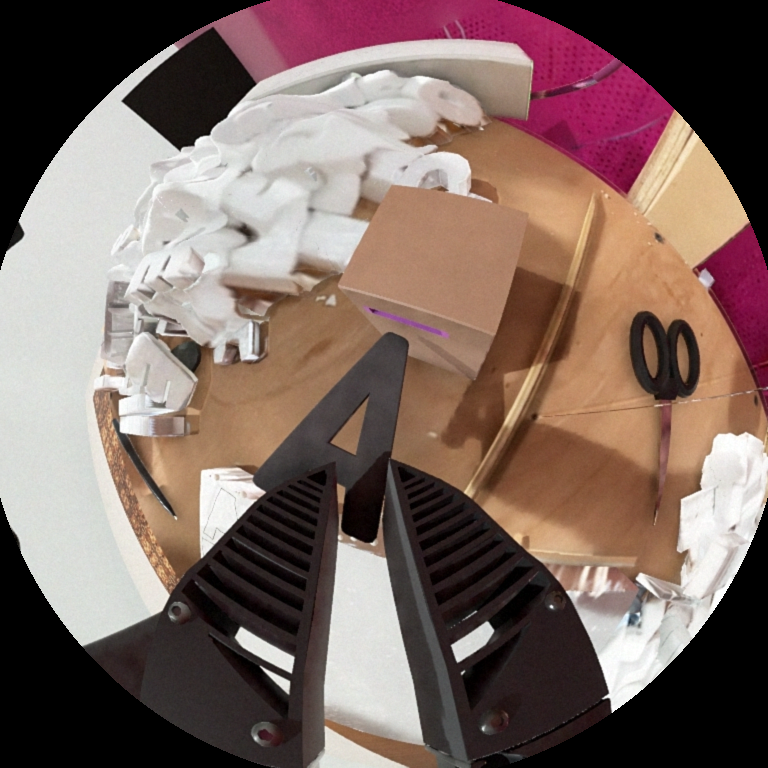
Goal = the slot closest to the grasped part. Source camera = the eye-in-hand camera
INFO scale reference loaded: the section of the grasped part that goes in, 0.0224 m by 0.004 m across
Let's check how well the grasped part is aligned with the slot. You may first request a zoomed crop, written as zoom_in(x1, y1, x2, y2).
zoom_in(250, 260, 520, 530)
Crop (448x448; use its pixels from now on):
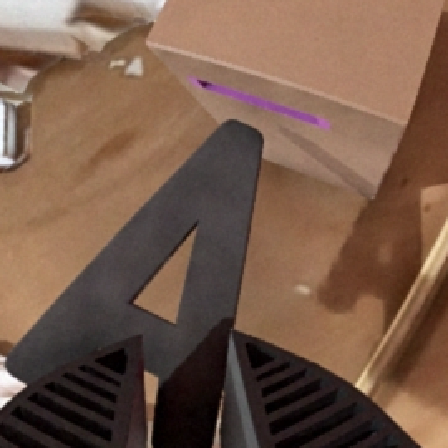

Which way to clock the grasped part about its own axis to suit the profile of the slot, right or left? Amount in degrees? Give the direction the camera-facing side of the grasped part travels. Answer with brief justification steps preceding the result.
Across its leading end, its midline runs from (226, 119) to (265, 137)
Matched to the slot, that would run from (226, 121) to (266, 134)
So it's rolled about 15° right
So: Left, 15°

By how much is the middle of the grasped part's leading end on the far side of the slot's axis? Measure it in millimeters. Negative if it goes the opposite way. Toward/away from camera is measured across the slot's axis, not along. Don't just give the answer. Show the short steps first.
Leading end at (246, 128), slot at (256, 101)
Gap along the axis ≈ 4.3 mm
Pushed straight in, it lands at (254, 107)
Its miss has a component of 6.4 px away from the camera
Scale that way ≈ 1.35 px/mm
Offset = 6.4 / 1.35 = 4.7 mm
So: +4.7

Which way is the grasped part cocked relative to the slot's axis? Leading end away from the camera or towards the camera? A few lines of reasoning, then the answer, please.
If it were straight, the grasped part would be seen about 79° from end-on
It's seen about 65° from end-on
Its tail end leans 79 - 65 = 14° towards the camera, so its leading end points away from the camera
So: Away

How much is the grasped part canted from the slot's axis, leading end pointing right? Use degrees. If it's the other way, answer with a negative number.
+4
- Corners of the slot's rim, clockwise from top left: (195, 78), (317, 117), (318, 126), (203, 88)
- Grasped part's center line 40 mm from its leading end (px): (146, 328)
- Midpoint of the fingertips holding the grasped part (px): (184, 401)
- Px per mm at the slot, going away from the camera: 1.4
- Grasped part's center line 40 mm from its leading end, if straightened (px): (163, 326)
